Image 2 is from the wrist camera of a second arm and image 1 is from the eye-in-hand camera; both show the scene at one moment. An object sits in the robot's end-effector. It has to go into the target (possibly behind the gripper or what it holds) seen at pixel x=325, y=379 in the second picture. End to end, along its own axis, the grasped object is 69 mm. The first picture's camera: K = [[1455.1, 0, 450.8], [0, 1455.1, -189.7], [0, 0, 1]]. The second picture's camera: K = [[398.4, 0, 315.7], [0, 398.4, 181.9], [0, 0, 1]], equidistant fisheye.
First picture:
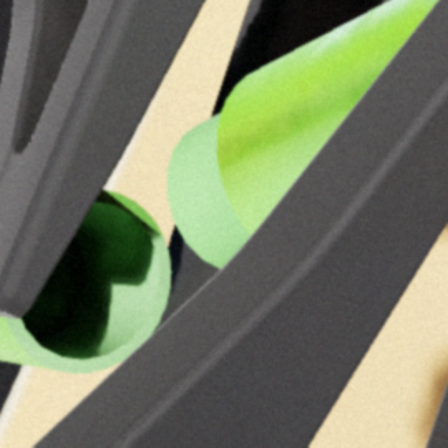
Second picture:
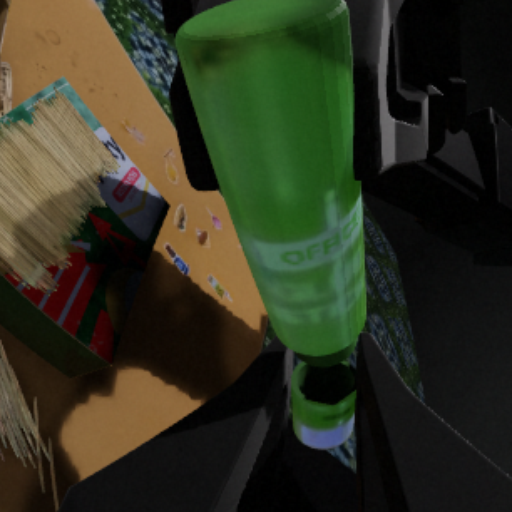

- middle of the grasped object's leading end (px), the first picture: (229, 194)
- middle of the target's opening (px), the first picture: (88, 279)
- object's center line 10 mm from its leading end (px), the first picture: (296, 164)
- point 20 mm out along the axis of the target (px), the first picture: (163, 281)
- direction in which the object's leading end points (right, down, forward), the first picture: [-0.71, 0.43, 0.56]
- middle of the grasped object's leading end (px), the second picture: (324, 337)
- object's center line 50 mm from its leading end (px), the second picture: (285, 149)
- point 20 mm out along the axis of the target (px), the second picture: (327, 328)
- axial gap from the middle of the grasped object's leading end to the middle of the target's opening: 25.6 mm
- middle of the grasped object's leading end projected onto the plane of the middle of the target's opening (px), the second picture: (321, 404)
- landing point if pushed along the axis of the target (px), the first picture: (128, 203)
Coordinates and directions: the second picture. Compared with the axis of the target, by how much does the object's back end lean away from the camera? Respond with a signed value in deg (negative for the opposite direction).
-18
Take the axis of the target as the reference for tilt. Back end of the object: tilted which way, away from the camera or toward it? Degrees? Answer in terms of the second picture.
Toward the camera, 18°
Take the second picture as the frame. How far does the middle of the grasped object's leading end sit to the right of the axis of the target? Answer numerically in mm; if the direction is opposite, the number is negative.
-0.7
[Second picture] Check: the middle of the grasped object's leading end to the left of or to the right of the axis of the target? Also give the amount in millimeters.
left, 0.7 mm
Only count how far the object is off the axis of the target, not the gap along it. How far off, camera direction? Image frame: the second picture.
8.8 mm too close to the camera.
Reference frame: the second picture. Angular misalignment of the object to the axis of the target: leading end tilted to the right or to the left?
right
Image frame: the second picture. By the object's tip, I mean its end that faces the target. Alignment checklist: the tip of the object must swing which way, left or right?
left
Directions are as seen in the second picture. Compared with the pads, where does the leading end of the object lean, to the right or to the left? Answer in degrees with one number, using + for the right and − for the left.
0
